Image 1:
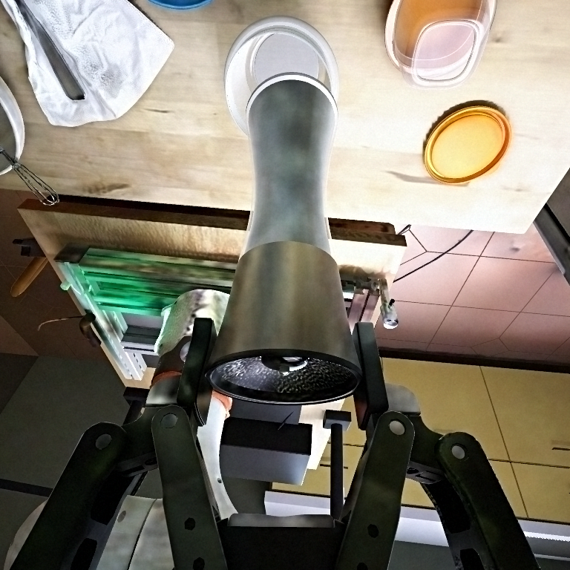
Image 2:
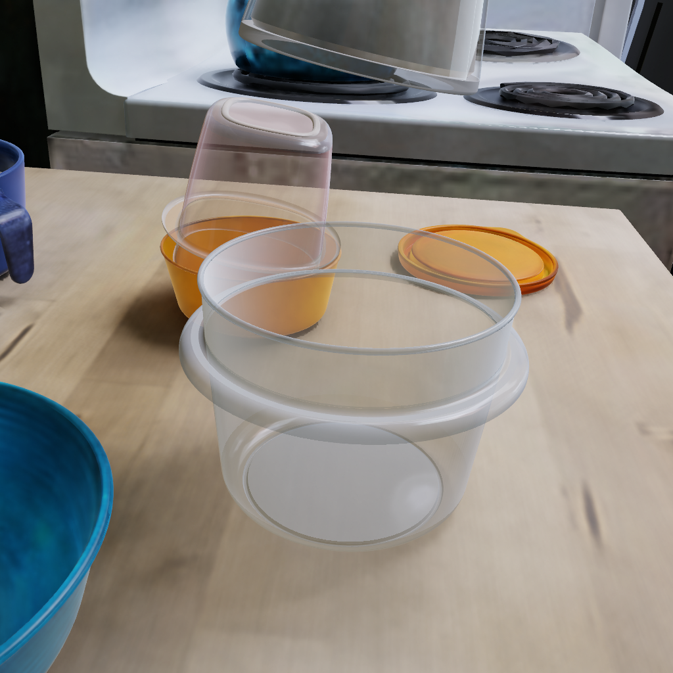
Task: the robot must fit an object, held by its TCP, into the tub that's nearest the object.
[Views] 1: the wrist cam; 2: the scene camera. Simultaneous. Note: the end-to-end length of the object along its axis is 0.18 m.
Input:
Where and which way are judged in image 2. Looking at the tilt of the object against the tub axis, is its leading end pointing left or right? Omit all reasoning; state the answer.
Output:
left
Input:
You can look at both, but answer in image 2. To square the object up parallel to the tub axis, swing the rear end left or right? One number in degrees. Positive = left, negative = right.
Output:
+10
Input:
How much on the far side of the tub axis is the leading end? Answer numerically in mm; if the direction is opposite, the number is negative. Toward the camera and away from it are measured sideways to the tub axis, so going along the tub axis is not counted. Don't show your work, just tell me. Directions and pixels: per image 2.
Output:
+15.1
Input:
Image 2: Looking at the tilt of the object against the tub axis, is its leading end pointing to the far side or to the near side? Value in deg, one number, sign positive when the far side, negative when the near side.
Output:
-4
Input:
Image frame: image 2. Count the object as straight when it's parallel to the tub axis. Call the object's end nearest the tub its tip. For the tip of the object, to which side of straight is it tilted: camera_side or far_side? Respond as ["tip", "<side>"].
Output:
["tip", "camera_side"]
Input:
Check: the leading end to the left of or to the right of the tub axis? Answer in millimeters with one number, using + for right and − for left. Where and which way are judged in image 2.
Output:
-3.9
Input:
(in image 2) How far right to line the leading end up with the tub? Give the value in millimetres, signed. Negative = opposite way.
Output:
+3.9
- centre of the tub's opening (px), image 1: (278, 97)
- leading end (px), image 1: (291, 120)
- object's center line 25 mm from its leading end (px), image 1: (291, 142)
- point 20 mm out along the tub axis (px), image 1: (275, 107)
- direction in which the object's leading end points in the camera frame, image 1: [0.03, -0.84, 0.55]
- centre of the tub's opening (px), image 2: (359, 275)
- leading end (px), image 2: (358, 64)
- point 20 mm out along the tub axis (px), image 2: (364, 203)
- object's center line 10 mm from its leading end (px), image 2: (367, 23)
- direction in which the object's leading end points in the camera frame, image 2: [-0.22, 0.89, 0.39]
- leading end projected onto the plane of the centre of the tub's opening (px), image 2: (346, 253)
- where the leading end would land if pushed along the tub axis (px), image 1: (297, 92)
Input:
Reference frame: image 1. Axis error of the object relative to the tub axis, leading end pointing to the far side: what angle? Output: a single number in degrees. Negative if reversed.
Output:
-8
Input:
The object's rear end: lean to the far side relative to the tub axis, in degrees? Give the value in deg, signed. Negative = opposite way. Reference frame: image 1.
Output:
+8
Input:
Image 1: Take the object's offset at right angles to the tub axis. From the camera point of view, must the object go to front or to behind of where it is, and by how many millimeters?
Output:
To behind, 7.6 mm
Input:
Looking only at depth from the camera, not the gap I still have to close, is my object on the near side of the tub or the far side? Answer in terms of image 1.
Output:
It's on the near side.
